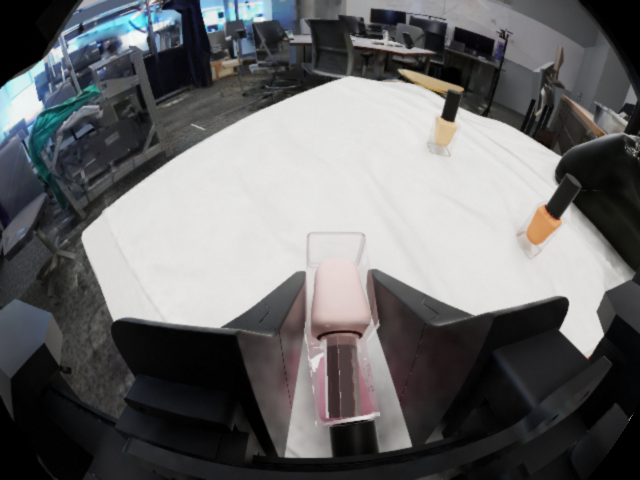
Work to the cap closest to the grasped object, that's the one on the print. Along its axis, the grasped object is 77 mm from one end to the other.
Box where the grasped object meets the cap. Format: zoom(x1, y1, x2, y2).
zoom(250, 300, 420, 470)
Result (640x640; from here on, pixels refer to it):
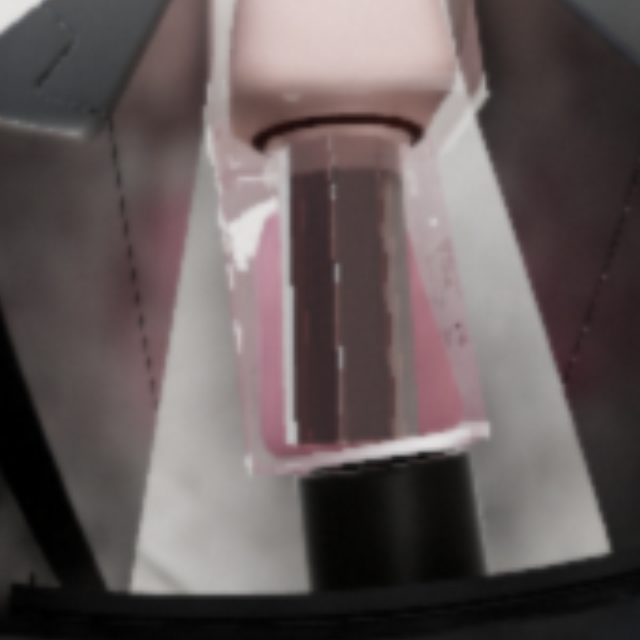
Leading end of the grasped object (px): (352, 441)
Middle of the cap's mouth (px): (382, 462)
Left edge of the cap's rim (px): (307, 471)
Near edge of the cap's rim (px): (384, 466)
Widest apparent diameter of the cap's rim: 150 px
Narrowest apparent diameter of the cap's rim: 9 px
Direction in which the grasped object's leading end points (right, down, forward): [0.02, 0.77, -0.63]
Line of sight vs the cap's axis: 86 degrees
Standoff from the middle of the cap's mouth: 3 mm
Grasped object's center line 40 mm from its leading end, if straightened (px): (302, 74)
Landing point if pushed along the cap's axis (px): (355, 465)
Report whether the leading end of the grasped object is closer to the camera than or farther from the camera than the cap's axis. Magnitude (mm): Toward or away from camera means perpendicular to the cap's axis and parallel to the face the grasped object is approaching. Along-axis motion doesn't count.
Unclear from this view: somewhere between 5 mm closer and 20 mm farther. A closer look or another angle would help.
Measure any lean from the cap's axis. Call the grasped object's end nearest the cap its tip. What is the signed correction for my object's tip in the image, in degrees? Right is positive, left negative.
5°
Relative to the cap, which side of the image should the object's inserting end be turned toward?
Right
